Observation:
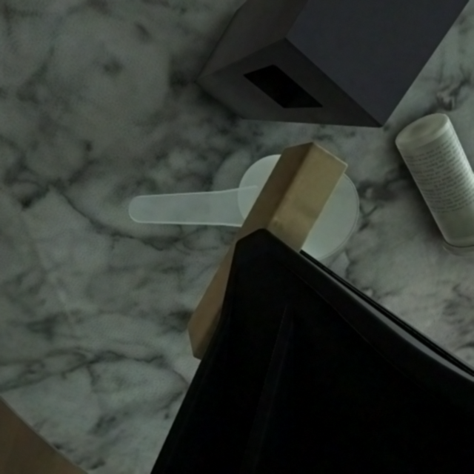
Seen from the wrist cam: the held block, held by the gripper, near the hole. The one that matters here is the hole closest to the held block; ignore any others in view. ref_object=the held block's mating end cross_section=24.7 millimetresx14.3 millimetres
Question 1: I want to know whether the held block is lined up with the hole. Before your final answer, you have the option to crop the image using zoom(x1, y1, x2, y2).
zoom(200, 50, 460, 310)
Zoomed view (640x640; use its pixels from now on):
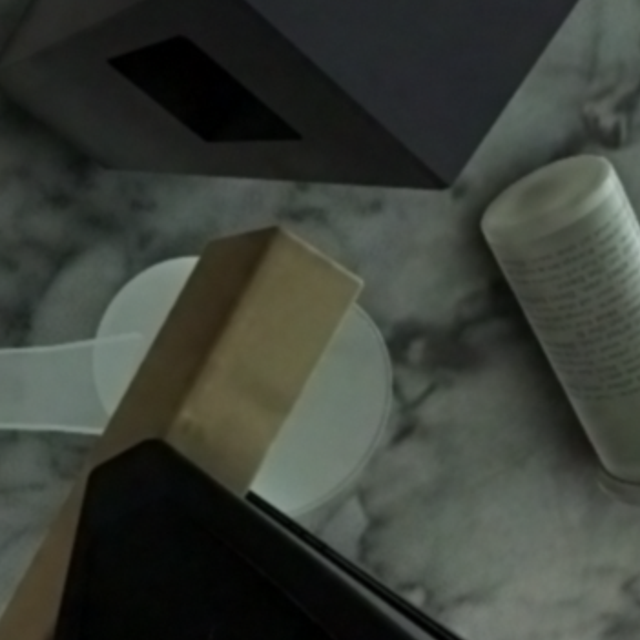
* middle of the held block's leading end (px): [282, 257]
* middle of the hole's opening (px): [196, 96]
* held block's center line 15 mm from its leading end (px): [228, 355]
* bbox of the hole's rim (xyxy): [104, 34, 306, 142]
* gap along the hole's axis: 7.2 mm
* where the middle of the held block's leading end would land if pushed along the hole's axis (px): [312, 211]
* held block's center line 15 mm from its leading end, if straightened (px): [220, 351]
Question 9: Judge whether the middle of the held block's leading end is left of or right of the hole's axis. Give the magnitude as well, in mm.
20.1 mm right
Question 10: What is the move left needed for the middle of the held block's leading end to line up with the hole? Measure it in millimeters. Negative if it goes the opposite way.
+20.1
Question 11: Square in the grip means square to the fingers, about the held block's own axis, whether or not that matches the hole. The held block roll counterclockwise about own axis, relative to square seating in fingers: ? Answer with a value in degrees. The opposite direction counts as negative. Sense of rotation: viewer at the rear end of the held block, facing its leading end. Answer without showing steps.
+18
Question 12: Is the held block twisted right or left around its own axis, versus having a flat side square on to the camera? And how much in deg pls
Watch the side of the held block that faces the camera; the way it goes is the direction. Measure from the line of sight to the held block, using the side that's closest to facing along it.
20° right
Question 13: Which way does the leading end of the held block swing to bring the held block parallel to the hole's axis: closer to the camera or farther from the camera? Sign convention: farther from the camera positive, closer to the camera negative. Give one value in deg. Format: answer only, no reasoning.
-5
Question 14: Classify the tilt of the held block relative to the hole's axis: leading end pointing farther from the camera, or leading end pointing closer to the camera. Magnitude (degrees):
5° farther
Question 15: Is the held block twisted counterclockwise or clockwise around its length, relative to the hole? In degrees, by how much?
8° counterclockwise
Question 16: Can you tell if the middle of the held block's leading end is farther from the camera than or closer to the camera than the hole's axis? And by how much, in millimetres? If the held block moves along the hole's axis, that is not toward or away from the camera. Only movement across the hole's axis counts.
15.3 mm farther
